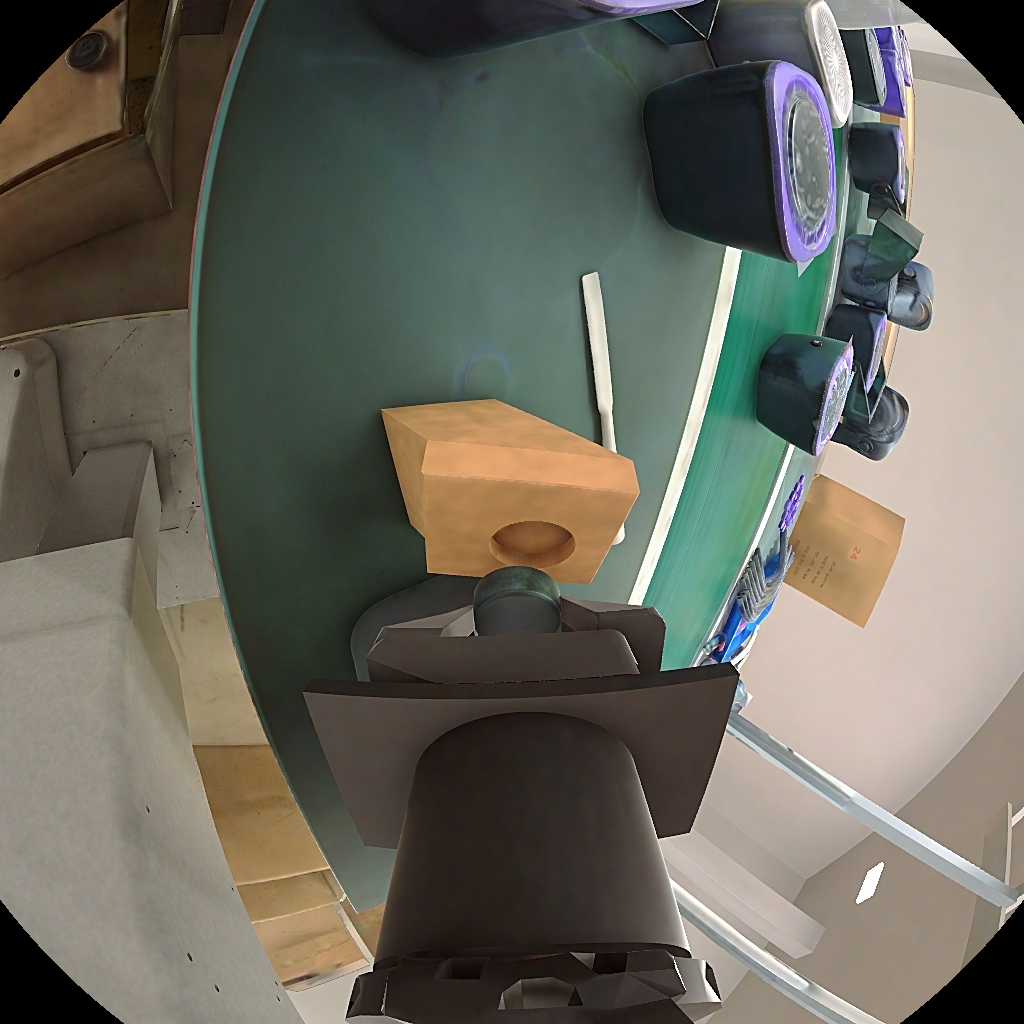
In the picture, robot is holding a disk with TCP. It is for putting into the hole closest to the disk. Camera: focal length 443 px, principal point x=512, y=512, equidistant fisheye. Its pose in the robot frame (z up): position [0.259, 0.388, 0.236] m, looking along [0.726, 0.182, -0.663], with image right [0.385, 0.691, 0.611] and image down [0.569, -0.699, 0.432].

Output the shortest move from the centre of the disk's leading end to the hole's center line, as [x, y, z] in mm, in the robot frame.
[-2.8, 6.5, 5.9]
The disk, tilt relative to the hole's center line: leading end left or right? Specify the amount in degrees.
Left, 2°
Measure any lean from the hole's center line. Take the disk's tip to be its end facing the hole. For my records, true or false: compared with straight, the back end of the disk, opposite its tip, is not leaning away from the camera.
True
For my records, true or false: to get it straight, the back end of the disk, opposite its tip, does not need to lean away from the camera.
False
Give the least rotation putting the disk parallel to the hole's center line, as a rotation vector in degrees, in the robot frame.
[8, 11, 10]
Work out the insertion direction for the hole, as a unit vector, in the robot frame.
[0.00, 0.67, -0.74]
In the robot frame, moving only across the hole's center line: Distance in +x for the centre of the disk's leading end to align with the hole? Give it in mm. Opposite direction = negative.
-2.8
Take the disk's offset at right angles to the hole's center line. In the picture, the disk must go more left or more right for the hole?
More right
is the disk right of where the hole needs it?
no
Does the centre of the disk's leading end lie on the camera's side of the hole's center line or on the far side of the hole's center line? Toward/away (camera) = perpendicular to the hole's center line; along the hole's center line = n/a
Far side
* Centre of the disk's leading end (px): x=516, y=596
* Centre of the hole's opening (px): x=532, y=546
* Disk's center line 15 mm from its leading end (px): x=517, y=622
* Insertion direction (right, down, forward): [0.01, -0.79, 0.61]
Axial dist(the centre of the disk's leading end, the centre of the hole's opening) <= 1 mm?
No
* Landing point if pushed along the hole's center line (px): x=517, y=553
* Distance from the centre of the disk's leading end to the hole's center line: 9.2 mm
